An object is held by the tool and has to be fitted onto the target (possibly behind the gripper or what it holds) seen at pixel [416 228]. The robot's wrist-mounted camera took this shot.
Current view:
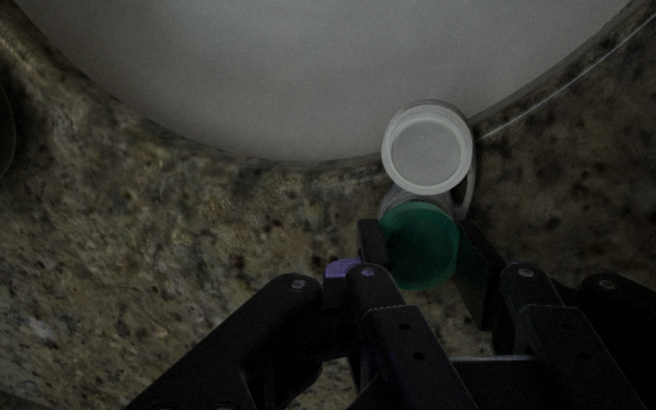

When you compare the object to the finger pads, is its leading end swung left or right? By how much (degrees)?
0.1 degrees right
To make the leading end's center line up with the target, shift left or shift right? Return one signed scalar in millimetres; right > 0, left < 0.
0
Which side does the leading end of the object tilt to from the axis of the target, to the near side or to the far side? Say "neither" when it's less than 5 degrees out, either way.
far side
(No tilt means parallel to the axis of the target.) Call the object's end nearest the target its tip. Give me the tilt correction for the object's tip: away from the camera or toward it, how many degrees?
Toward the camera, 10.8°
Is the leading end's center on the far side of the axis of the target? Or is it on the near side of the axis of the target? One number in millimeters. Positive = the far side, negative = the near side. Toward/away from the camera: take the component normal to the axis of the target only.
0
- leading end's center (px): (413, 241)
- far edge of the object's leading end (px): (406, 279)
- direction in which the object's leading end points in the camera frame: [-0.01, -0.33, 0.94]
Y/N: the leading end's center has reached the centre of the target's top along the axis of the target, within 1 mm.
no
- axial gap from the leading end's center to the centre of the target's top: 10 mm
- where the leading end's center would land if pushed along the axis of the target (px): (417, 227)
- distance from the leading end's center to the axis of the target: 1 mm
